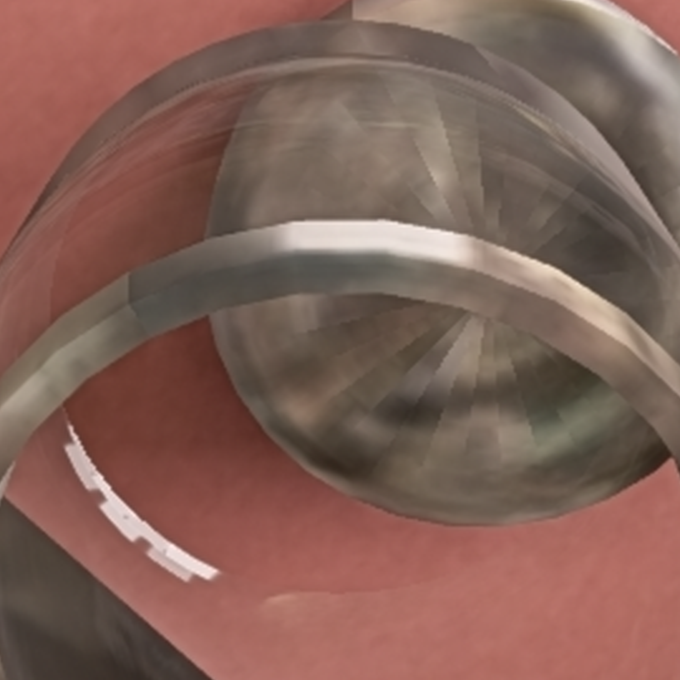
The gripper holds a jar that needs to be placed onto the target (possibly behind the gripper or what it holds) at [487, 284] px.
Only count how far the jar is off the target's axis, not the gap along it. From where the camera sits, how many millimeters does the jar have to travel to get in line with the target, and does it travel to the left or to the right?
18.0 mm, to the right
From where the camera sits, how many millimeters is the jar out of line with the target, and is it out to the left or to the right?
18.0 mm, to the left
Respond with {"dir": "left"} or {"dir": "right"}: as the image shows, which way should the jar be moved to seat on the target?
{"dir": "right"}
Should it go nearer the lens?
Yes
